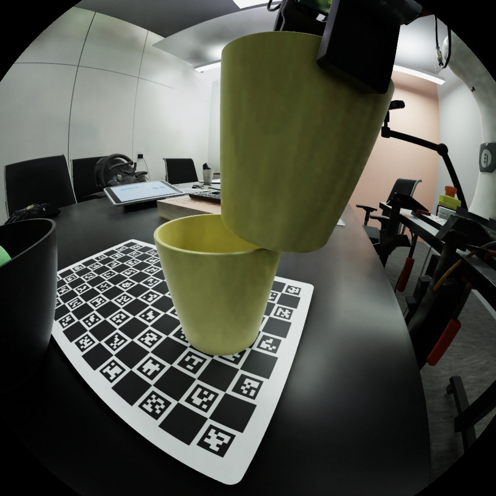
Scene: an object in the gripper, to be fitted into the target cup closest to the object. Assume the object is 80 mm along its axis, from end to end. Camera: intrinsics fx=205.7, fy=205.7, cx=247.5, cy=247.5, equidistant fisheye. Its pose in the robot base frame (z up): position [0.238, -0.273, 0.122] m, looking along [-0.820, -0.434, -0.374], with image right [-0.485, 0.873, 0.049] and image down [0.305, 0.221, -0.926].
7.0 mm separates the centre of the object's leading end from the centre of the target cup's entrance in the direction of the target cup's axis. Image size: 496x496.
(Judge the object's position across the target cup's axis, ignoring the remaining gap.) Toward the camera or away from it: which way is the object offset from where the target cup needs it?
Toward

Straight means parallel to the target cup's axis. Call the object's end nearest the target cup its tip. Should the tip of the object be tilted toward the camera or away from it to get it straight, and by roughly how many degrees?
Toward the camera, 11°
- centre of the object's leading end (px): [275, 224]

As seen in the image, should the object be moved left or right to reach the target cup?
Left

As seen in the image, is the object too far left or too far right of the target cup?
Too far right
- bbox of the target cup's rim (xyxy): [157, 214, 281, 252]

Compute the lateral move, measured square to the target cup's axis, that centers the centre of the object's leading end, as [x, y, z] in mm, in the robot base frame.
[5.3, -32.5, 0.0]
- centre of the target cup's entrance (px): [219, 228]

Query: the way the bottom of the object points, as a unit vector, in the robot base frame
[-0.11, -0.18, -0.98]

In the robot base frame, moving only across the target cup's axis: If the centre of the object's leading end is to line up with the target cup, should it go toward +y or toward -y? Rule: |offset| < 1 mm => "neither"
-y
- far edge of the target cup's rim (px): [226, 214]

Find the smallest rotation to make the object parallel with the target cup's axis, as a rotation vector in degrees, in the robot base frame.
[11, -6, 0]
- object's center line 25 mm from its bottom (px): [285, 179]
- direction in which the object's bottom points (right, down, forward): [-0.16, 0.83, 0.53]
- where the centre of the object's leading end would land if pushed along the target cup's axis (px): [274, 236]
